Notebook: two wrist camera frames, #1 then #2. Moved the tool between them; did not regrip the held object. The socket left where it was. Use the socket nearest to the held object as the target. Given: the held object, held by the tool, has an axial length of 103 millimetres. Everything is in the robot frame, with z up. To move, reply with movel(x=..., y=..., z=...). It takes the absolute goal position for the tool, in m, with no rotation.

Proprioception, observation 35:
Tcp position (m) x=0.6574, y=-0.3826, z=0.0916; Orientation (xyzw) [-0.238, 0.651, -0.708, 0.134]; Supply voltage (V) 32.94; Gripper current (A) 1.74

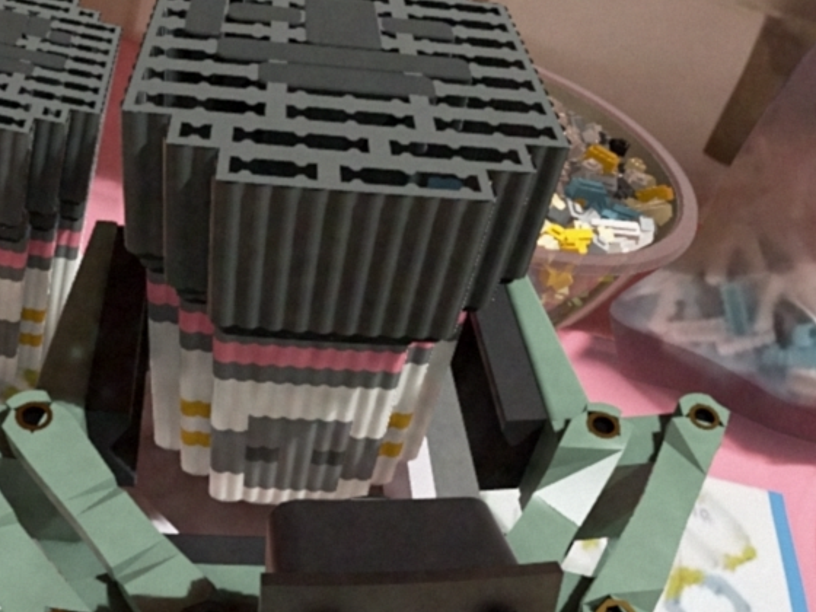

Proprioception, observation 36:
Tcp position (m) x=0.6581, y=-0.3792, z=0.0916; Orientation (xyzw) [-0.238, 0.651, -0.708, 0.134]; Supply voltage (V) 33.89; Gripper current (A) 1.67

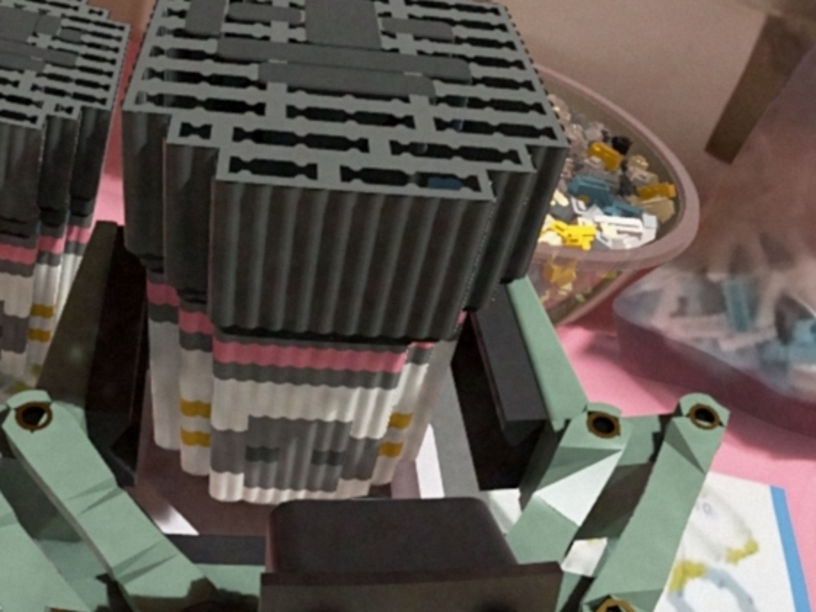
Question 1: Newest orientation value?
[-0.238, 0.651, -0.708, 0.134]
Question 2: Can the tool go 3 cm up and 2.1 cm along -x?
movel(x=0.6371, y=-0.3792, z=0.1216)
